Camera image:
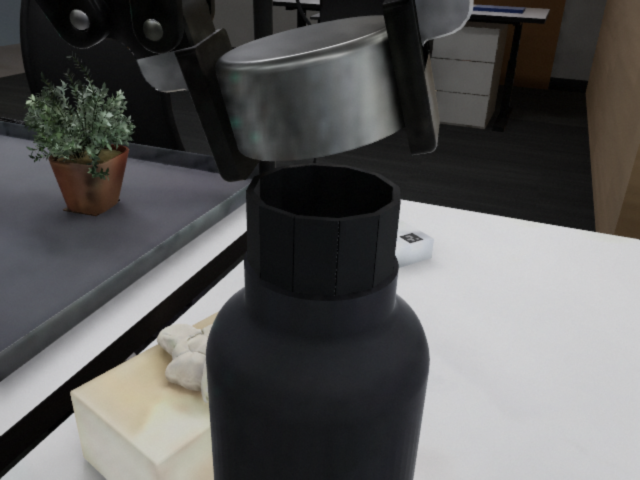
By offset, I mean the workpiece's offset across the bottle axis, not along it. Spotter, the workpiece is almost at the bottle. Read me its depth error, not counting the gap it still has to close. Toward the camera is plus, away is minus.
-4 mm

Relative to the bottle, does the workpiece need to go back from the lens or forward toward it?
Forward toward the lens, 4 mm.

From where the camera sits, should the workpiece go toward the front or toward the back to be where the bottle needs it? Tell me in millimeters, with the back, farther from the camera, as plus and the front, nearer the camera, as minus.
-4 mm

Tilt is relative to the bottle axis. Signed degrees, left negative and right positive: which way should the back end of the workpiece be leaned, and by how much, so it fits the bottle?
+14°

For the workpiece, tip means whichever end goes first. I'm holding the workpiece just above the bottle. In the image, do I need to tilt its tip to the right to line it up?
No
